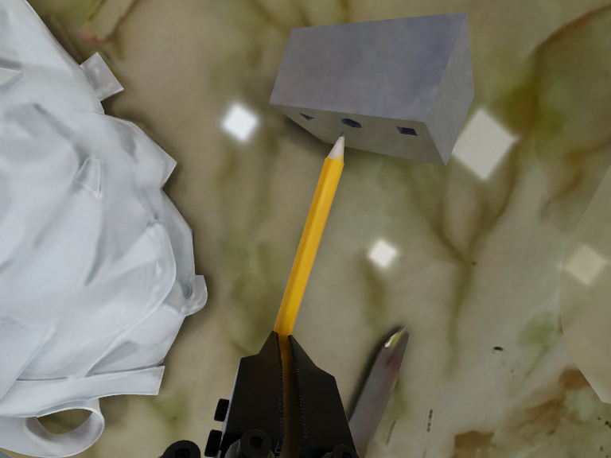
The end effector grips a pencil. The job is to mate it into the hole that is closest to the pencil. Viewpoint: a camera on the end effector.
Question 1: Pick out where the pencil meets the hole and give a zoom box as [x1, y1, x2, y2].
[280, 90, 400, 210]
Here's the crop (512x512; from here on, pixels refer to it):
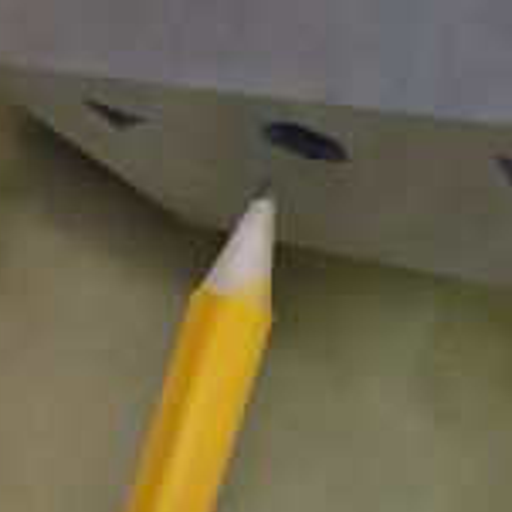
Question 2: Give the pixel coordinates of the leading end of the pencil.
[271, 181]
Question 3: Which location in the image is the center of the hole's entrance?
[303, 142]
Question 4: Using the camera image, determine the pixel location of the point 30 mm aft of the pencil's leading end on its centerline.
[173, 497]
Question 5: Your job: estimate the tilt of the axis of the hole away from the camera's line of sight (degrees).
74°
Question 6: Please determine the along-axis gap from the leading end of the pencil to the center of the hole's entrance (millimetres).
4.3 mm
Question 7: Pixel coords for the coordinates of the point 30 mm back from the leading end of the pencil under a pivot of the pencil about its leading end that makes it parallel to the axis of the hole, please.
[161, 493]
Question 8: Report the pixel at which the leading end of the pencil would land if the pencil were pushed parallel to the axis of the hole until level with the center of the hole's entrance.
[287, 134]
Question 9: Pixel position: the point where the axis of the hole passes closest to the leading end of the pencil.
[287, 188]
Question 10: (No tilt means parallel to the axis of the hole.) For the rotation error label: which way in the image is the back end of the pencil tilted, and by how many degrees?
Right, 2°
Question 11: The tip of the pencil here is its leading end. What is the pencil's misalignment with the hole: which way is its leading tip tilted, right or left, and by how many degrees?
Left, 2 degrees
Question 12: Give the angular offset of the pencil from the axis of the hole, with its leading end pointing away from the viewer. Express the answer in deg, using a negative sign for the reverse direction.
-1
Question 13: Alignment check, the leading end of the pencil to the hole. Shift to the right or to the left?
Right
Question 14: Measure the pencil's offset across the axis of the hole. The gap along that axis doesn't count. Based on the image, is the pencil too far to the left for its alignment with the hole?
Yes
